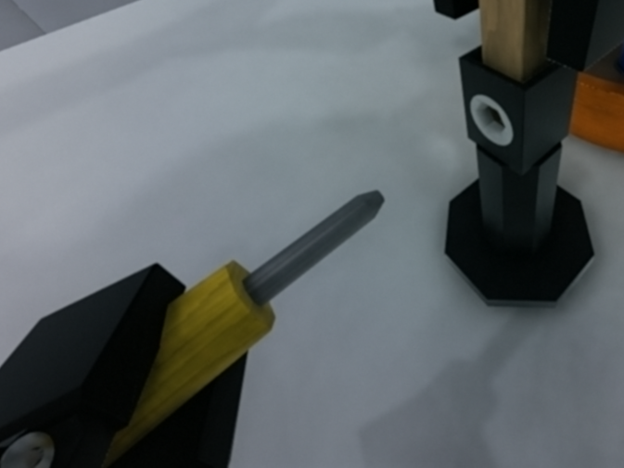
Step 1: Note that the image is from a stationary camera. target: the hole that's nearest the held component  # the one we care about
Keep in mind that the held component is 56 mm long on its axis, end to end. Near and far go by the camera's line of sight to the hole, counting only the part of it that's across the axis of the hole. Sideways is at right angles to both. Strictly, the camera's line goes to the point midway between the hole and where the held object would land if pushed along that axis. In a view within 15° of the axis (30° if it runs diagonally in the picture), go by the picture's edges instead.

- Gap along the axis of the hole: 29.9 mm
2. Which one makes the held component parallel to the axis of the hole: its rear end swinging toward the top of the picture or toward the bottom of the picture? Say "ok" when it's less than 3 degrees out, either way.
ok
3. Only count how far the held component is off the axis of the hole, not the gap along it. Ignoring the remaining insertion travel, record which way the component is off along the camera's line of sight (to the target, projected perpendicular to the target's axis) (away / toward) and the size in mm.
Away, 6.2 mm
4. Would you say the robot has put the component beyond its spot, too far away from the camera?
Yes
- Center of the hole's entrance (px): [490, 120]
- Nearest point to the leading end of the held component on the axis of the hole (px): [387, 194]
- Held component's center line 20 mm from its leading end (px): [295, 260]
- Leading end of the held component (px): [381, 194]
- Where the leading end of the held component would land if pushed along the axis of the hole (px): [478, 125]
